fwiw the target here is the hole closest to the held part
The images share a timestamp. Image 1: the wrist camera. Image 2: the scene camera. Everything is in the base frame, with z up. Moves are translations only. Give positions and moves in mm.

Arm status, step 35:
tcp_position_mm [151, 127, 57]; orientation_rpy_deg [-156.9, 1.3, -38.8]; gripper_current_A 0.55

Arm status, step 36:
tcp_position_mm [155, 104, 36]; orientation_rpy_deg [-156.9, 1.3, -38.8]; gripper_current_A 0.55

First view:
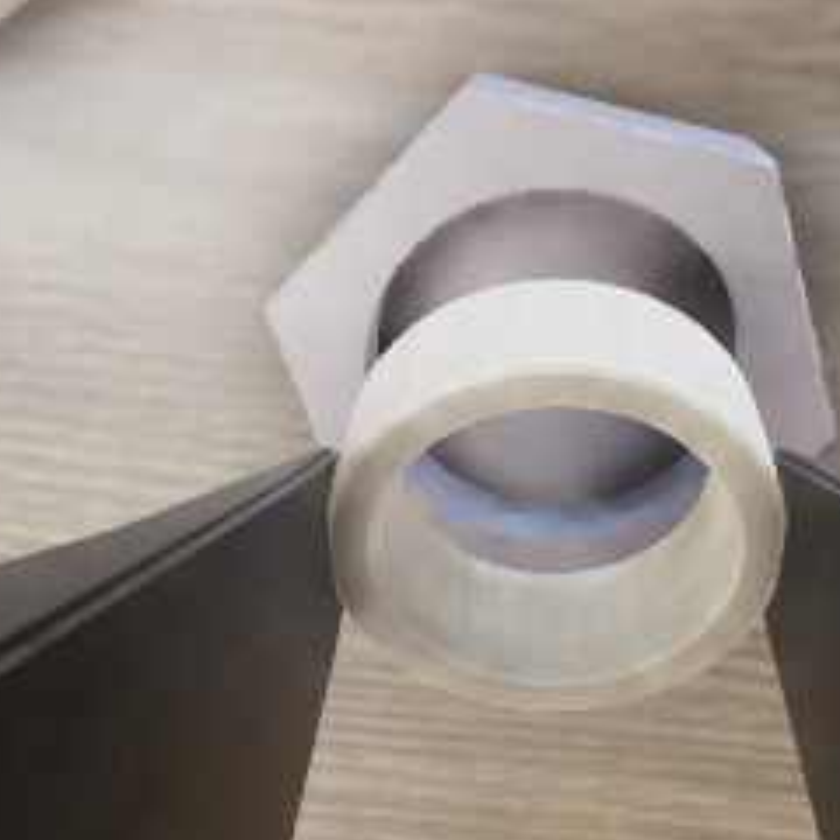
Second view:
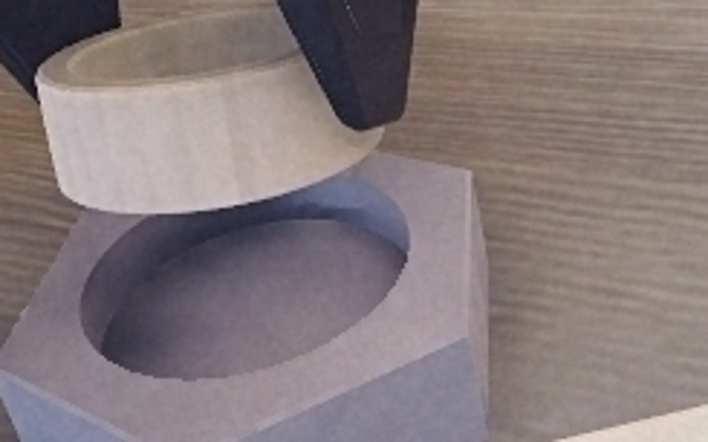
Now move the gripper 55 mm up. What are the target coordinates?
[155, 104, 91]
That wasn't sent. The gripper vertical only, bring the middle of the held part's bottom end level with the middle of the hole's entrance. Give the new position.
[155, 104, 20]
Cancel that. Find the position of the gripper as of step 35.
[151, 127, 57]
